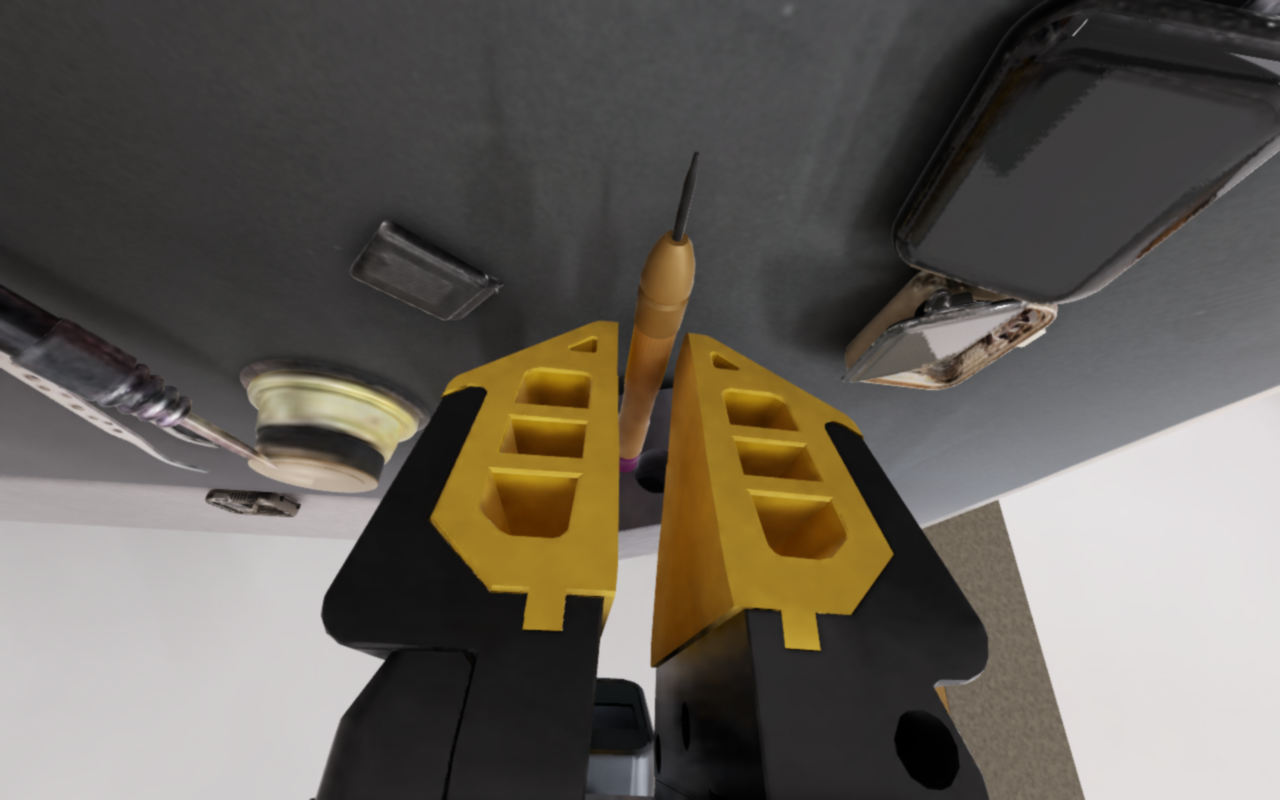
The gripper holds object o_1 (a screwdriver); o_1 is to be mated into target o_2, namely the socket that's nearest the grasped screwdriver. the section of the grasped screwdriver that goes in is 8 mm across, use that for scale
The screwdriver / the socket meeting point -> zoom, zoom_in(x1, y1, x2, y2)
zoom_in(550, 380, 730, 560)
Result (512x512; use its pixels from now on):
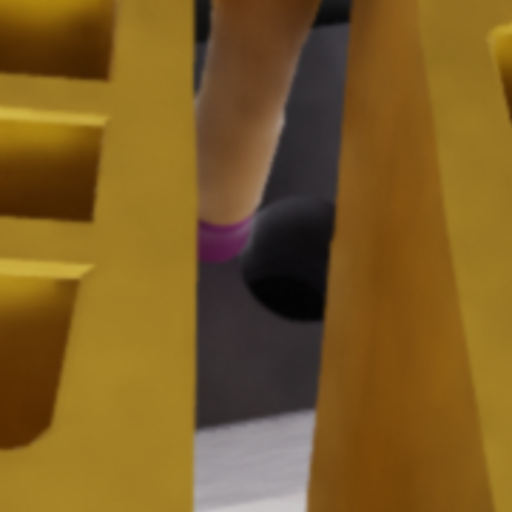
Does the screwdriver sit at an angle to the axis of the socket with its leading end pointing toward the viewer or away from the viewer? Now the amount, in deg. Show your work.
Leading end at [211, 229]
30 mm back along its center line: [245, 84]
If it were straight, that would be at [231, 108]
The difference has a component of 27.6 px away from the viewer
At about 10.78 px/mm, that's 27.6 / 10.78 = 2.6 mm
Its back end leans asin(2.6 / 30) = 5° that way, so its leading end points toward the viewer
Answer: Toward, 5°
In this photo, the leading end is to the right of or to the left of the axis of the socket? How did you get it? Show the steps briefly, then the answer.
Leading end at [211, 229], socket at [304, 257]
Gap along the axis ≈ 1.6 mm
Pushed straight in, it lands at [210, 234]
Its miss has a component of 96.8 px to the left
Scale that way ≈ 9.68 px/mm
Offset = 96.8 / 9.68 = 10.0 mm
Answer: Left
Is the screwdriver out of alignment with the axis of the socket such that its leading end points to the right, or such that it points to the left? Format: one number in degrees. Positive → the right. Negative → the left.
-1
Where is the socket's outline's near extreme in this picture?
[289, 319]
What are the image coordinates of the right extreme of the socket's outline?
[368, 274]
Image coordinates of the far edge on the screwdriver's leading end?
[220, 196]
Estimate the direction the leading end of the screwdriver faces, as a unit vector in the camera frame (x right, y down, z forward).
[-0.12, 0.51, 0.85]
